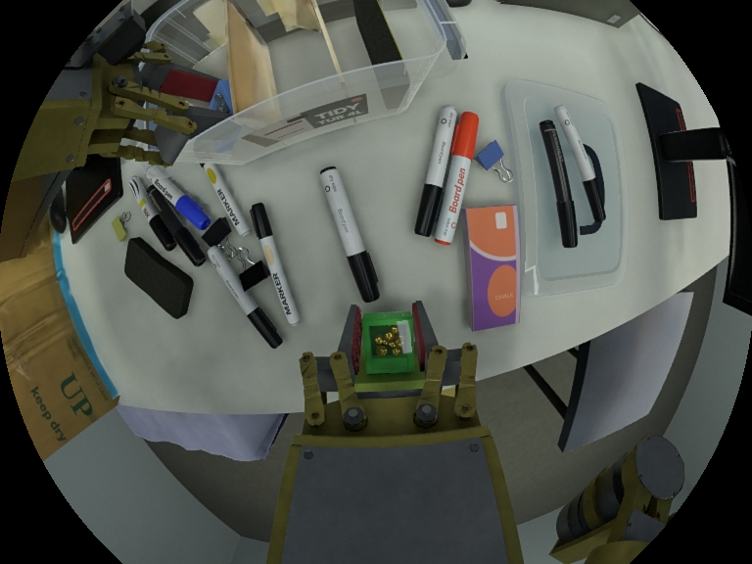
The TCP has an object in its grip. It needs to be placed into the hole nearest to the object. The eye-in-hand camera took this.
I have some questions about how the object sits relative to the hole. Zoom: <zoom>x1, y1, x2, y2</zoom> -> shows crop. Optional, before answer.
<zoom>340, 290, 440, 390</zoom>
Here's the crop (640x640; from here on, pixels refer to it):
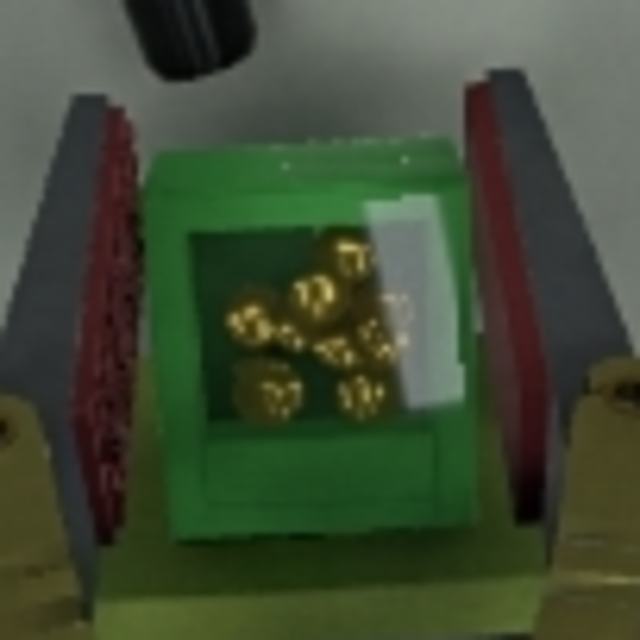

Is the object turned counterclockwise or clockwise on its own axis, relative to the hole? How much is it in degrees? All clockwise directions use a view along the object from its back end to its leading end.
Clockwise, 0.7 deg

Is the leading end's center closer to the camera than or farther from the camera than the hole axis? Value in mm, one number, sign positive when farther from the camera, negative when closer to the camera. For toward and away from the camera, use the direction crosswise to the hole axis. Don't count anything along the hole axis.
-2.3

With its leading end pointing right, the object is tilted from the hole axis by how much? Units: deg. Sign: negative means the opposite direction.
-1.0

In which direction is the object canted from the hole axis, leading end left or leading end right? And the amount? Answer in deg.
Left, 1.0 deg

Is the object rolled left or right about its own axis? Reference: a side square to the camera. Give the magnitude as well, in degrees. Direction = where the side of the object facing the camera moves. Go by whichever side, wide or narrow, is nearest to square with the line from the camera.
Left, 1.4 deg

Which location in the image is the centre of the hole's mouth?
[324, 500]

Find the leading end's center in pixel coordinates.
[323, 504]

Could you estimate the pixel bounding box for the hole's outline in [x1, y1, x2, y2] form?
[170, 456, 481, 544]

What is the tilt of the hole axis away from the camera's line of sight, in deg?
56.4 deg

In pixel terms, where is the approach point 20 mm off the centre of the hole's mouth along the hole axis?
[315, 383]

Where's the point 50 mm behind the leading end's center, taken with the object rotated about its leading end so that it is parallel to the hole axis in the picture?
[298, 189]

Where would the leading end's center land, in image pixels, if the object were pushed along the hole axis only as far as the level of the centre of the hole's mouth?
[323, 509]
